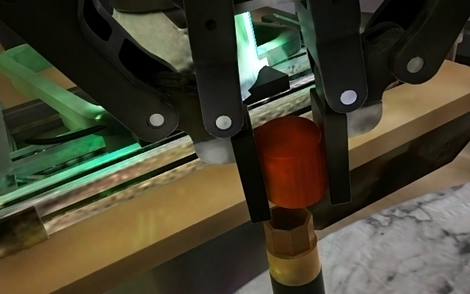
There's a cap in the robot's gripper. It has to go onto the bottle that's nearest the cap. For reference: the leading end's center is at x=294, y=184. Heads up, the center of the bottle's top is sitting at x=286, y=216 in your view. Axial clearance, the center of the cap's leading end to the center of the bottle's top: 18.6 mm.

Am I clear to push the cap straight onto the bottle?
No. Swing the cap's top 10.5 degrees away from the camera, pivoting on its leading end. Shift the cap 4 mm left and 6 mm away from the camera. Then guide it straight on.
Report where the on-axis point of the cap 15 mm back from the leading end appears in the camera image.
x=290, y=152
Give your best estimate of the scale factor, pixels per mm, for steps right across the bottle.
2.6
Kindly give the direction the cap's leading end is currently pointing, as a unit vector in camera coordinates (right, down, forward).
[0.17, 0.75, 0.64]
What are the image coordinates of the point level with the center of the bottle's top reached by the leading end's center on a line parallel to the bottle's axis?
x=299, y=225
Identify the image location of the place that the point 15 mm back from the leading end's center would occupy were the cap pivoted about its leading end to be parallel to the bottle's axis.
x=288, y=147
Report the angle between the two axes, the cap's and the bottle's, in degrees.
10.5 degrees
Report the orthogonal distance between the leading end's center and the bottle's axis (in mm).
7 mm
